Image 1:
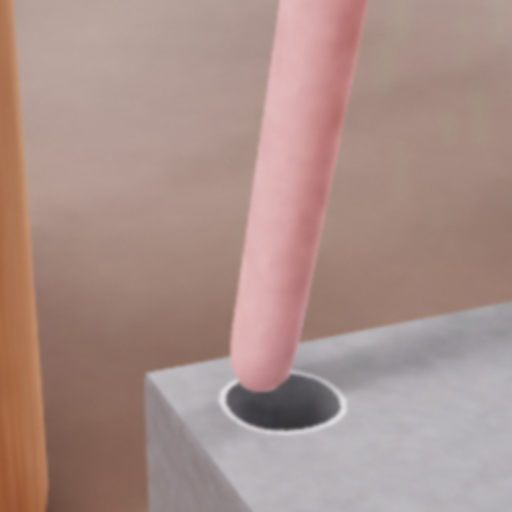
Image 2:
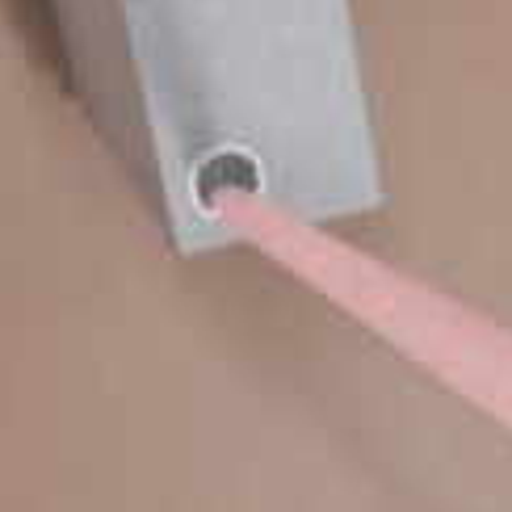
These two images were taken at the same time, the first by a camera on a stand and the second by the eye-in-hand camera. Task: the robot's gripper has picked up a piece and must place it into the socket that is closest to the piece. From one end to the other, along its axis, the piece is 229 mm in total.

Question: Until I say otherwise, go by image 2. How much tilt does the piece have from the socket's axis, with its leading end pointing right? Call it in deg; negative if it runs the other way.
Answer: -5

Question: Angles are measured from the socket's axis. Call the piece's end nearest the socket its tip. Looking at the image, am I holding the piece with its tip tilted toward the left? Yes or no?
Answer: Yes

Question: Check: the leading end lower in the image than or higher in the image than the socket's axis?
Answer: lower

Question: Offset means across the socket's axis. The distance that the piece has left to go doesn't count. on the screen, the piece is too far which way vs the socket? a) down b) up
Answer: a

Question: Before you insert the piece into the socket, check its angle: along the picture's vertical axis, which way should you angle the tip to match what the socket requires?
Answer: Up
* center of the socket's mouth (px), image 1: (282, 401)
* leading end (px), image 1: (256, 386)
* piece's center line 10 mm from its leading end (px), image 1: (278, 259)
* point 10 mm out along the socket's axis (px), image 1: (283, 270)
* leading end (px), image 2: (223, 199)
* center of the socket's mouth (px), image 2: (227, 183)
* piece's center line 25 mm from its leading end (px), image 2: (296, 245)
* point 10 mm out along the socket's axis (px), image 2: (249, 211)
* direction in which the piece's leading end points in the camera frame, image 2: [-0.48, -0.29, 0.83]
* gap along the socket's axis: 1 mm
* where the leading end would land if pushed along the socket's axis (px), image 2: (221, 196)
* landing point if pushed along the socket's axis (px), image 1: (256, 398)

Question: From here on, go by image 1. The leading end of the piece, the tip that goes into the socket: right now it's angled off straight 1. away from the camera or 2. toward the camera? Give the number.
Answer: 1

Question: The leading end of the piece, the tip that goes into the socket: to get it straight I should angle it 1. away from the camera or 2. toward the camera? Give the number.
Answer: 2
